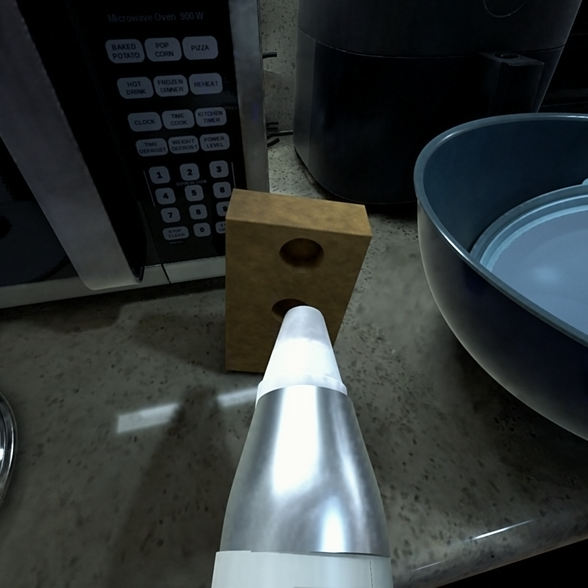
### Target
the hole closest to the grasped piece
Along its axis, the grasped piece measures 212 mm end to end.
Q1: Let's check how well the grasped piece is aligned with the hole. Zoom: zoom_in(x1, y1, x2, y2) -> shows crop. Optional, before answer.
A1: zoom_in(100, 170, 400, 470)
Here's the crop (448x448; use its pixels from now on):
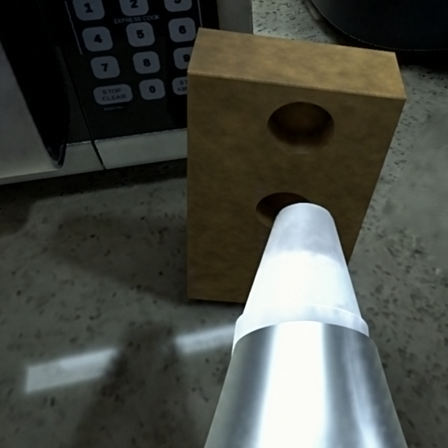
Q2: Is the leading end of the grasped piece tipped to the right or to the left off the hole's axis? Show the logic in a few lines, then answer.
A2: Leading end at (304, 214)
50 mm back along its center line: (302, 372)
If it were straight, that would be at (307, 362)
The difference has a component of 5.4 px to the left
At about 3.93 px/mm, that's 5.4 / 3.93 = 1.4 mm
Its rear end leans asin(1.4 / 50) = 2° that way, so its leading end points to the right
Final answer: right
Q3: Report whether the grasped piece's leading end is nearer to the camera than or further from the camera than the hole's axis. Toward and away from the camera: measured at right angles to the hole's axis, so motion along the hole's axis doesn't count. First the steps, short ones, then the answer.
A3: Leading end at (304, 214), hole at (300, 128)
Gap along the axis ≈ 29.6 mm
Pushed straight in, it lands at (303, 153)
Its miss has a component of 24.9 px further from the camera
Scale that way ≈ 2.2 px/mm
Offset = 24.9 / 2.2 = 11.3 mm
Final answer: further
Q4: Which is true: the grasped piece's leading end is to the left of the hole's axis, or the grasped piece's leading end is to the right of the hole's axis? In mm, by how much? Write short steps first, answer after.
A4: Leading end at (304, 214), hole at (300, 128)
Gap along the axis ≈ 29.6 mm
Pushed straight in, it lands at (303, 153)
Its miss has a component of 2.2 px to the right
Scale that way ≈ 2.85 px/mm
Offset = 2.2 / 2.85 = 0.8 mm
Final answer: right, 0.8 mm
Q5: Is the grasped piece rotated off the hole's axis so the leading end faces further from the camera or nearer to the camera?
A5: nearer
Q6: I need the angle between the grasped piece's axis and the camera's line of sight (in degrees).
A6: 54°
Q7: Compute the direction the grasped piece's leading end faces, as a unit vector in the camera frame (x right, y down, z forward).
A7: [0.03, -0.78, 0.63]
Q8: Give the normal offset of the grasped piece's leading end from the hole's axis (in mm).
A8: 11.3 mm
